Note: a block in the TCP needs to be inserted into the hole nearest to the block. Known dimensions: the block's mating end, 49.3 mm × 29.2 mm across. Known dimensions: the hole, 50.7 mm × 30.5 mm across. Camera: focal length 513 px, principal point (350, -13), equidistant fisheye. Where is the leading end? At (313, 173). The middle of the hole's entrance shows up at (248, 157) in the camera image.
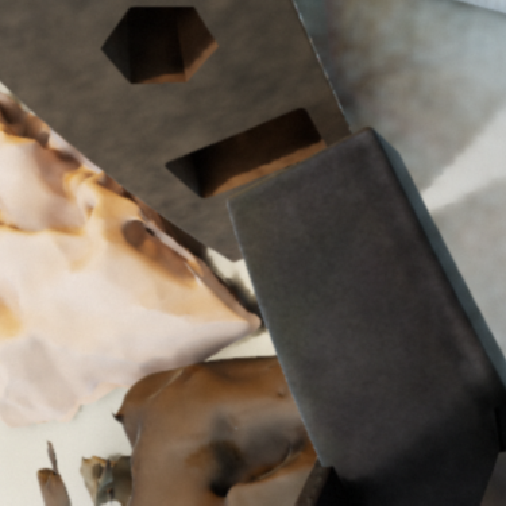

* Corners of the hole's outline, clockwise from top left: (161, 164), (303, 105), (328, 149), (202, 199)
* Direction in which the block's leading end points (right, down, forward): [-0.37, -0.67, 0.64]
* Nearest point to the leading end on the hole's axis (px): (262, 206)
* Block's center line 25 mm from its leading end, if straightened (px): (341, 245)
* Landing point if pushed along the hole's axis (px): (295, 124)

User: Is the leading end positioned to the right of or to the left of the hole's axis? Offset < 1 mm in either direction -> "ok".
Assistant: Right

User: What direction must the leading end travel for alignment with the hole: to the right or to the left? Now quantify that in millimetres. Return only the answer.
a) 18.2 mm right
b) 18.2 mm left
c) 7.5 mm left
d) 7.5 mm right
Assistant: b

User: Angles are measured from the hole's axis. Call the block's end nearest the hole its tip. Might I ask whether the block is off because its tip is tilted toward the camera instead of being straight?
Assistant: Yes

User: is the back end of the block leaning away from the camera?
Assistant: yes

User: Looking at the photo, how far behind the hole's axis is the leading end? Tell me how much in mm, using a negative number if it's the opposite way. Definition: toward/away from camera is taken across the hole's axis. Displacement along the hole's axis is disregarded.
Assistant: -10.9

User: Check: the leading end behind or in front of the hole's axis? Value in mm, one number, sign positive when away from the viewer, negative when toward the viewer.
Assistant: -10.9

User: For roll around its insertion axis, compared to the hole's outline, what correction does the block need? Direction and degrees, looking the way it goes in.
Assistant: Clockwise 11.0°

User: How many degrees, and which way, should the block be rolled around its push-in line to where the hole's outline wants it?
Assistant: 11.0° clockwise.

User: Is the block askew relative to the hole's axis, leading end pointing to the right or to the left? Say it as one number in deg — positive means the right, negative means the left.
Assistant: -1.0

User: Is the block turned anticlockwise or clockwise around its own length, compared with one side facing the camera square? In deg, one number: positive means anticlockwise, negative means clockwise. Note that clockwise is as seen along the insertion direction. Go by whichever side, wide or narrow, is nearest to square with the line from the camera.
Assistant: +17.4
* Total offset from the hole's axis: 21.2 mm
